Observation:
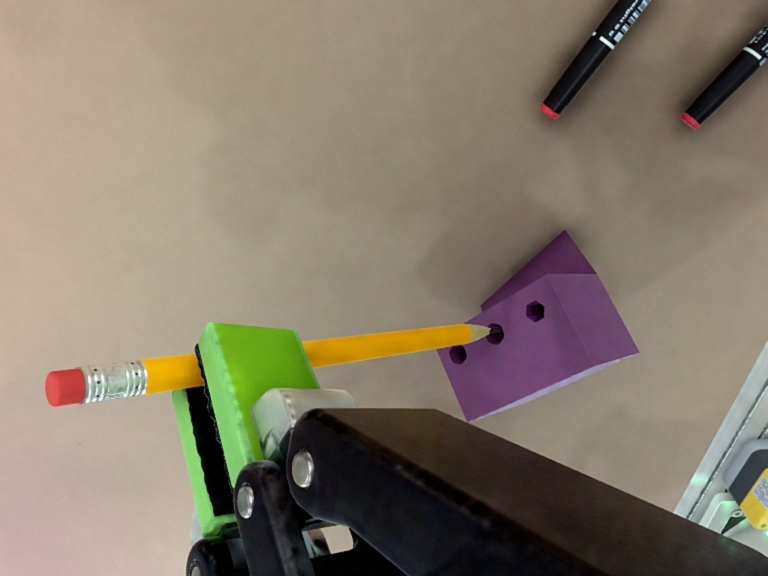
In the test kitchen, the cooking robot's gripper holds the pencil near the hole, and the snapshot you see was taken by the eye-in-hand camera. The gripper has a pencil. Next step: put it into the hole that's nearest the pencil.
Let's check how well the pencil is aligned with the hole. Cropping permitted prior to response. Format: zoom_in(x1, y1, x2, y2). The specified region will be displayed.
zoom_in(440, 270, 540, 370)
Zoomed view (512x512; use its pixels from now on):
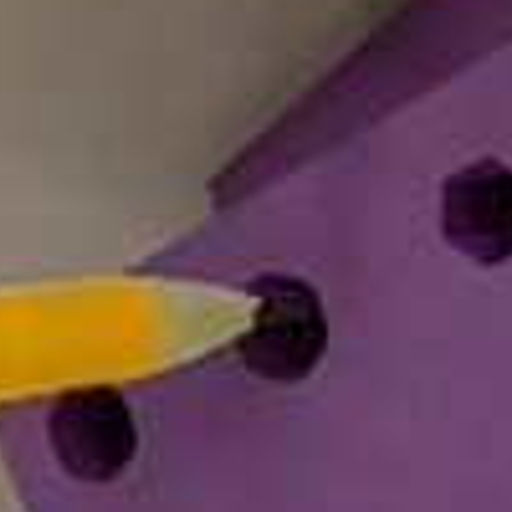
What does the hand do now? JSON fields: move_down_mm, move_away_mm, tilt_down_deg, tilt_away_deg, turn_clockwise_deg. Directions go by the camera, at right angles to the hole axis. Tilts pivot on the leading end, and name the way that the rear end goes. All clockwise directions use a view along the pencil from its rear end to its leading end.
{"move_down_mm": 1.6, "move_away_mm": 5.0, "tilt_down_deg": 0, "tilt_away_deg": 0, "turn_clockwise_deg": 0}
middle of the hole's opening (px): [279, 327]
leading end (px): [312, 301]
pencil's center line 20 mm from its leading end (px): [170, 321]
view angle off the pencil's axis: 31°
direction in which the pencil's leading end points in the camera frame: [0.67, -0.02, 0.74]
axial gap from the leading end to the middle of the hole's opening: 3 mm
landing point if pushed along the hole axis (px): [330, 299]
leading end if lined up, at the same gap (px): [260, 330]
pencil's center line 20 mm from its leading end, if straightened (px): [169, 321]
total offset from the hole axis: 5 mm
